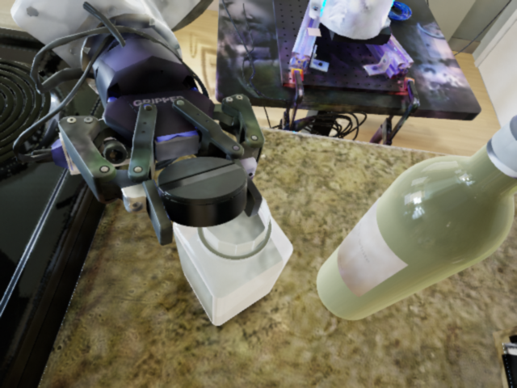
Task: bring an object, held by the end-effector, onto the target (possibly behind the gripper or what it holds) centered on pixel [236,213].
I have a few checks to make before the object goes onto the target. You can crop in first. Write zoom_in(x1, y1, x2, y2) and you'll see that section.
zoom_in(120, 110, 330, 320)
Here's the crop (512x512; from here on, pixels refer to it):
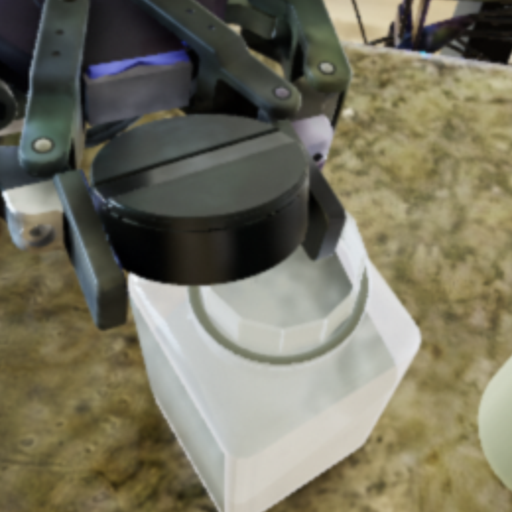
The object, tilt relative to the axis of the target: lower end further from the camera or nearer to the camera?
Nearer
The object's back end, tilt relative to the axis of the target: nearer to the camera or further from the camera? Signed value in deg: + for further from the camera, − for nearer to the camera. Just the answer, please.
27.1
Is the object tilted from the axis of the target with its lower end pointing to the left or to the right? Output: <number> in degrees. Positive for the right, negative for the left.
3.9
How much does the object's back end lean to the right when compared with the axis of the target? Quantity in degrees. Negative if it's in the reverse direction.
-3.9
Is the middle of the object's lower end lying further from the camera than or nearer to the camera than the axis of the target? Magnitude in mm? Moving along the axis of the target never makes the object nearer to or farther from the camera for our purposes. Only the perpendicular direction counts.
Nearer, 0.3 mm
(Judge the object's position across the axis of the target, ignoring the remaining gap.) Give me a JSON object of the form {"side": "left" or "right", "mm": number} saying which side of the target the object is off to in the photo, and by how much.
{"side": "left", "mm": 21.9}
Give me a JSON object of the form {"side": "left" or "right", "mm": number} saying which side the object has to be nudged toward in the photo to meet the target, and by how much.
{"side": "right", "mm": 21.9}
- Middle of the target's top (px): (282, 253)
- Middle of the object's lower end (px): (204, 223)
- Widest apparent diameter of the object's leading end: 209 px
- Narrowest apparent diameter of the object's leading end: 114 px
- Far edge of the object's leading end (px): (214, 172)
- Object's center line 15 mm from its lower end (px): (201, 175)
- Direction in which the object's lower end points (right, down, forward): [-0.03, 0.85, 0.53]
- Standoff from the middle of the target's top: 15.9 mm
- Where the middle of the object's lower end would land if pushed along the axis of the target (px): (205, 250)
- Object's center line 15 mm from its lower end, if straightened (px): (203, 194)
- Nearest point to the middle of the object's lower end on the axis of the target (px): (286, 226)
